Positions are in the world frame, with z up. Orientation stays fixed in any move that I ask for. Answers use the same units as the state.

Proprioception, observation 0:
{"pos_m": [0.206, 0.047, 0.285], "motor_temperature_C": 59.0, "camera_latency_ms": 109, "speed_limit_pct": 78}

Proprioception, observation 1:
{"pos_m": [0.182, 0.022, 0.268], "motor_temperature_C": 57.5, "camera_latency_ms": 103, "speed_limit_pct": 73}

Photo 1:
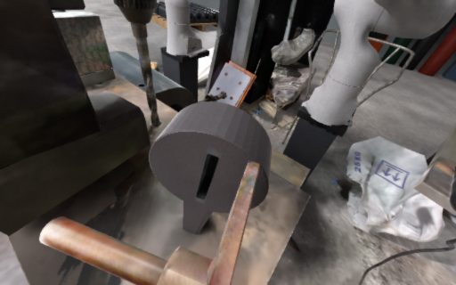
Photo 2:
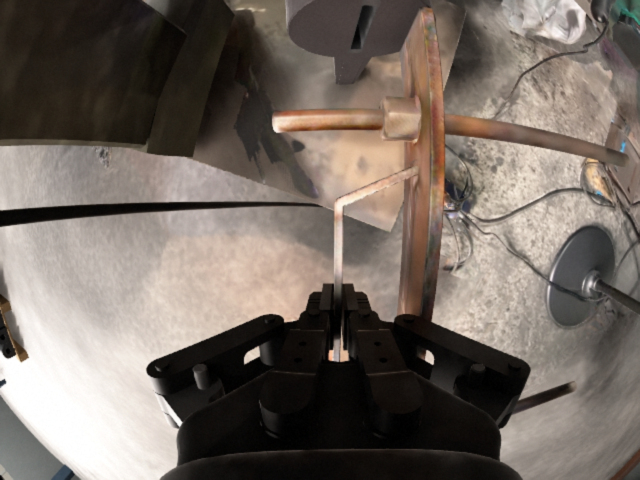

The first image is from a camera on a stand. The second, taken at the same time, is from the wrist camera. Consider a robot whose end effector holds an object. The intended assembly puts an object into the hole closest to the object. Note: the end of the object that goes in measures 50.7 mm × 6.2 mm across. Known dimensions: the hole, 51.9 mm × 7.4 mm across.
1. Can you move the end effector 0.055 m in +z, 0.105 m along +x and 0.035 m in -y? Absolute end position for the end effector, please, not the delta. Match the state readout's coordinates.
[0.287, -0.013, 0.323]
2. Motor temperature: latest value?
57.5 C
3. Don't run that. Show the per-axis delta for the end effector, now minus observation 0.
[-0.024, -0.025, -0.017]
